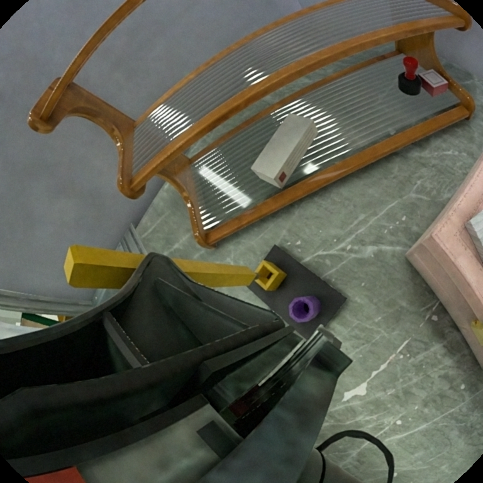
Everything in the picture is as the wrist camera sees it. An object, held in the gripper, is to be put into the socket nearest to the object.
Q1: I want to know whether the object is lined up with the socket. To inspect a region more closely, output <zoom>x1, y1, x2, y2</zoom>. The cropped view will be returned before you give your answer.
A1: <zoom>220, 230, 320, 330</zoom>
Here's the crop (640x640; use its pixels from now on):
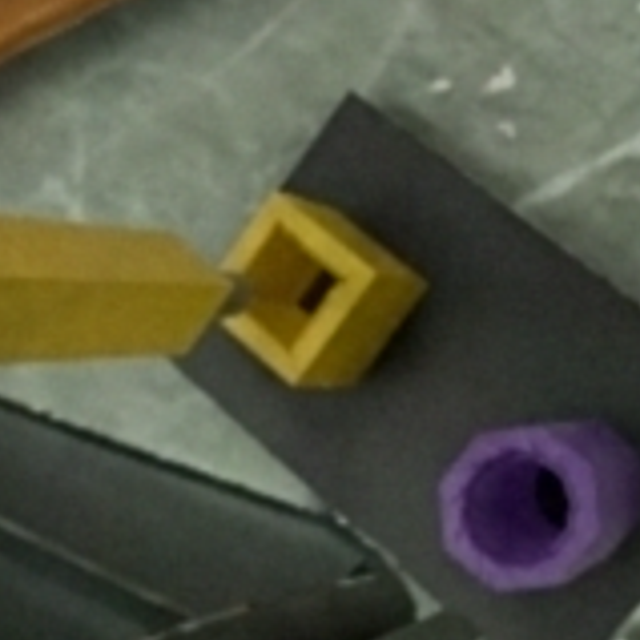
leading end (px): (238, 293)
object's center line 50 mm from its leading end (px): (85, 291)
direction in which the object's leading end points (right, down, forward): [0.49, 0.14, 0.86]
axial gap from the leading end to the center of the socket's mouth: 21.7 mm
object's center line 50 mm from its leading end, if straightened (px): (85, 267)
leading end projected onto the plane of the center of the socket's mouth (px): (288, 302)
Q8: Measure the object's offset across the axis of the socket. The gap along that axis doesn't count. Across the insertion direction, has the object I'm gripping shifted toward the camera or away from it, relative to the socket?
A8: It has shifted toward the camera.
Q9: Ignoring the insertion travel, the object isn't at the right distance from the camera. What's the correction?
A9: Move it farther from the camera.
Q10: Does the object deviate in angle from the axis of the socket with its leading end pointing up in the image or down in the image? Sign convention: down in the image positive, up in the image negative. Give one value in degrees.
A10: -3.7
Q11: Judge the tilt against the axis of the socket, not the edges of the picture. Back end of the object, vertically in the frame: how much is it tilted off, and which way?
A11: 3.7°, down
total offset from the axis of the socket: 2.9 mm
